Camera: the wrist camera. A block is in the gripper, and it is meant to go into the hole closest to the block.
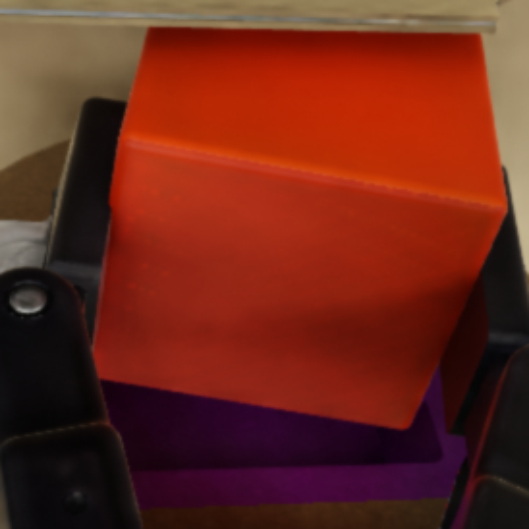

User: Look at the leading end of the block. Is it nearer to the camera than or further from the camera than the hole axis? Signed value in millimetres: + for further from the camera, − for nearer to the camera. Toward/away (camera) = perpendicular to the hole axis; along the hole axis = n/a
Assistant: 5.4

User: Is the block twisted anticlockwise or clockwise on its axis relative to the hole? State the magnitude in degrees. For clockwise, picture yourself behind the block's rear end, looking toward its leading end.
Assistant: 12° clockwise

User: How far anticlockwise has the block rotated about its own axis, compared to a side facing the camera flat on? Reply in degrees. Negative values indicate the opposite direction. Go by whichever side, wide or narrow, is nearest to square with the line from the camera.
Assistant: 7

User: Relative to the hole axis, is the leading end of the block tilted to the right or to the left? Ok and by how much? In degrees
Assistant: 1° left

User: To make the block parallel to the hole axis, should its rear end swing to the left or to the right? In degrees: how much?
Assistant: 1° left

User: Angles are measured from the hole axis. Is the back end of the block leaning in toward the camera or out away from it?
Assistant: toward

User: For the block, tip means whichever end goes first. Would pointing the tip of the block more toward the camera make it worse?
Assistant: No

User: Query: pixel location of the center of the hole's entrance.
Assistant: (250, 326)

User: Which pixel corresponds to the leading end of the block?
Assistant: (259, 281)

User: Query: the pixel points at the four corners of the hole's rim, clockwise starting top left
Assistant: (85, 211), (368, 218), (446, 462), (93, 472)

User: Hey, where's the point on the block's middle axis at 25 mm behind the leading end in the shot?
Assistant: (288, 176)

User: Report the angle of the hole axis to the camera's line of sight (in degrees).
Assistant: 44

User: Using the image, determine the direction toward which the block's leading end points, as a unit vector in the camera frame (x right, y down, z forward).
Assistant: [-0.19, 0.78, 0.60]

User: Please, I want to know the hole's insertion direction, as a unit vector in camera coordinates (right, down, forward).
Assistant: [-0.18, 0.81, 0.55]

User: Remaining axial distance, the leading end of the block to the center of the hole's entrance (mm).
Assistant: 5.5 mm

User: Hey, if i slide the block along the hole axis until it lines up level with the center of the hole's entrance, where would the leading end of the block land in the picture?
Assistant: (254, 303)

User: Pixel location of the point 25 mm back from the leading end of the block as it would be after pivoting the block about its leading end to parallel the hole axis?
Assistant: (285, 170)

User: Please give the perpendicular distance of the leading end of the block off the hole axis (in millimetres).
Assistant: 5.4
